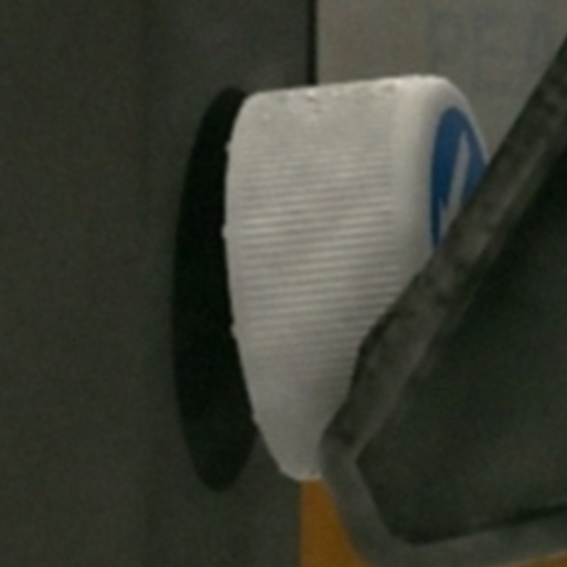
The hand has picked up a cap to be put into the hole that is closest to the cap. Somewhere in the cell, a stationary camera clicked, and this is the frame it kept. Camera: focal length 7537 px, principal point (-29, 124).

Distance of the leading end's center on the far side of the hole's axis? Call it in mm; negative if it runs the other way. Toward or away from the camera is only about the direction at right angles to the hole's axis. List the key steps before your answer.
Leading end at (275, 287), hole at (226, 289)
Gap along the axis ≈ 4.0 mm
Pushed straight in, it lands at (225, 285)
Its miss has a component of 1.1 px toward the camera
Scale that way ≈ 3.34 px/mm
Offset = 1.1 / 3.34 = 0.3 mm
So: -0.3
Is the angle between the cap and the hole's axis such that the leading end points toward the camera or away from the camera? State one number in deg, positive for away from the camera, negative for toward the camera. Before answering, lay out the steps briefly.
Leading end at (275, 287)
10 mm back along its center line: (400, 273)
If it were straight, that would be at (401, 291)
The difference has a component of 0.1 px away from the camera
At about 3.08 px/mm, that's 0.1 / 3.08 = 0.0 mm
Its rear end leans asin(0.0 / 10) = 0° that way
So: 0
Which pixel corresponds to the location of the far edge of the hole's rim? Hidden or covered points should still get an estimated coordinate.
(277, 290)
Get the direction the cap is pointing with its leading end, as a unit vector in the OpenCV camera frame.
[-0.95, 0.11, 0.28]
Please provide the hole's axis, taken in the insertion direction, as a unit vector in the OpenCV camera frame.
[-0.96, -0.03, 0.29]
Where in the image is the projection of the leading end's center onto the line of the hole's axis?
(276, 290)
